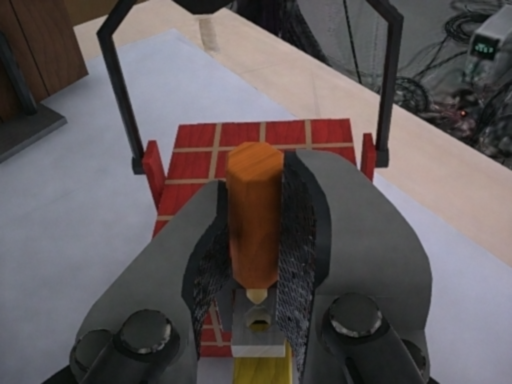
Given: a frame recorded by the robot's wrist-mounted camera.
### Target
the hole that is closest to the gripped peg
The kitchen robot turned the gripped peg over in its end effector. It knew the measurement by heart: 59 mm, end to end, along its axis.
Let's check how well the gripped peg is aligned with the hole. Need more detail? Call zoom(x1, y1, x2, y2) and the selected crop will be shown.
zoom(210, 224, 370, 384)
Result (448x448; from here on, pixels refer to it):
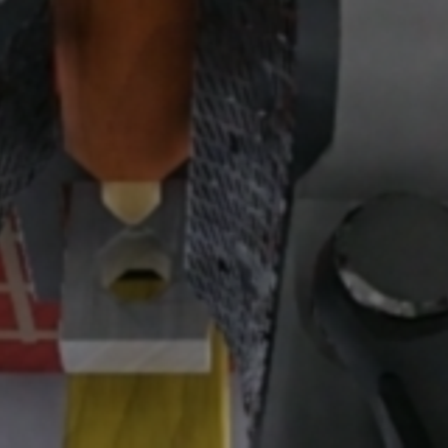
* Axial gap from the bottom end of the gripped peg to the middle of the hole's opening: 6.8 mm
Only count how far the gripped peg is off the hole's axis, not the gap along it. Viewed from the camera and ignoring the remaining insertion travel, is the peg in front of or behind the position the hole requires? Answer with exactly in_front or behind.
behind
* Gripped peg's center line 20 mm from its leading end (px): (130, 104)
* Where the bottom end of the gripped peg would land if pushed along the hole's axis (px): (136, 246)
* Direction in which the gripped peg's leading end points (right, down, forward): [0.01, 0.68, 0.73]
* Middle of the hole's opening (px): (135, 267)
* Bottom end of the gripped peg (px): (132, 211)
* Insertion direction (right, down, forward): [0.07, 0.72, 0.69]
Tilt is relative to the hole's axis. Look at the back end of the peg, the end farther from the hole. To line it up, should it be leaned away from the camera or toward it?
Away
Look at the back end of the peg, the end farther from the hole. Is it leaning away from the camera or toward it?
Toward it
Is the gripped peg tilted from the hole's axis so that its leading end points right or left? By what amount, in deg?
Left, 3°
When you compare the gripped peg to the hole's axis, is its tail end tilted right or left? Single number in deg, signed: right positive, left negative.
+3
